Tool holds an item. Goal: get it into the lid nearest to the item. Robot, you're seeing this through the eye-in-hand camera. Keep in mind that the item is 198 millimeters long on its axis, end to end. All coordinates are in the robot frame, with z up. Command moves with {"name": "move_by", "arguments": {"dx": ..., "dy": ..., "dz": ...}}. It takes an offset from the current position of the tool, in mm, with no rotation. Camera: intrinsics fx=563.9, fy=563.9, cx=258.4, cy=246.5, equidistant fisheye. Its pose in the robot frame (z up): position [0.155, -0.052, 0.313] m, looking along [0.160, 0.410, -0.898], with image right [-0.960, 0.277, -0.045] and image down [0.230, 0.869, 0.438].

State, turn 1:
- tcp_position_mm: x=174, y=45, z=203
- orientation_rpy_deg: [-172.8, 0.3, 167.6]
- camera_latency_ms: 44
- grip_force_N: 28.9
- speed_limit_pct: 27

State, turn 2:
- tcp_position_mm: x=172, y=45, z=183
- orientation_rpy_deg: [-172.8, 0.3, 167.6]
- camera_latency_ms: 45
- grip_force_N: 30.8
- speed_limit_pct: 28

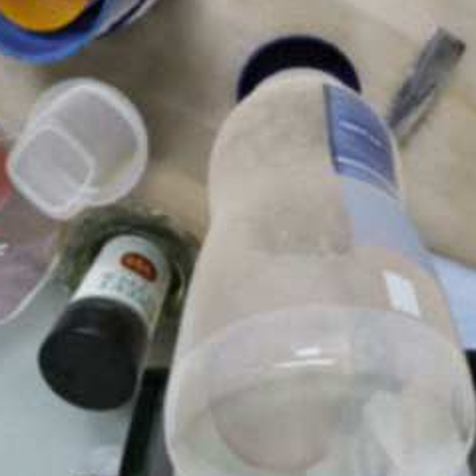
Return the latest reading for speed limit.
28%

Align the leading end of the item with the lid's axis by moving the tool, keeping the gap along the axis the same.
{"name": "move_by", "arguments": {"dx": -2, "dy": -12, "dz": 0}}
